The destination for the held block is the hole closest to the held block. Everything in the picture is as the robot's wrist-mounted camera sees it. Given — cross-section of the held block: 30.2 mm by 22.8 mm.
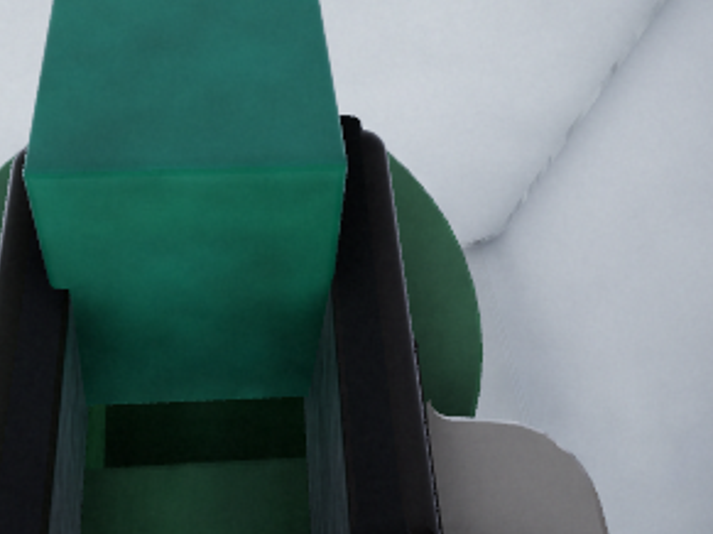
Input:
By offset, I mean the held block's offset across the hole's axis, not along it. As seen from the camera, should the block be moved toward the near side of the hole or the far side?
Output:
near
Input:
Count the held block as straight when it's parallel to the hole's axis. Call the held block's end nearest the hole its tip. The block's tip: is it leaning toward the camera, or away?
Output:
toward
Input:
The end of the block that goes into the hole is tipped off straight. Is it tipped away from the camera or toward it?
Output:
toward
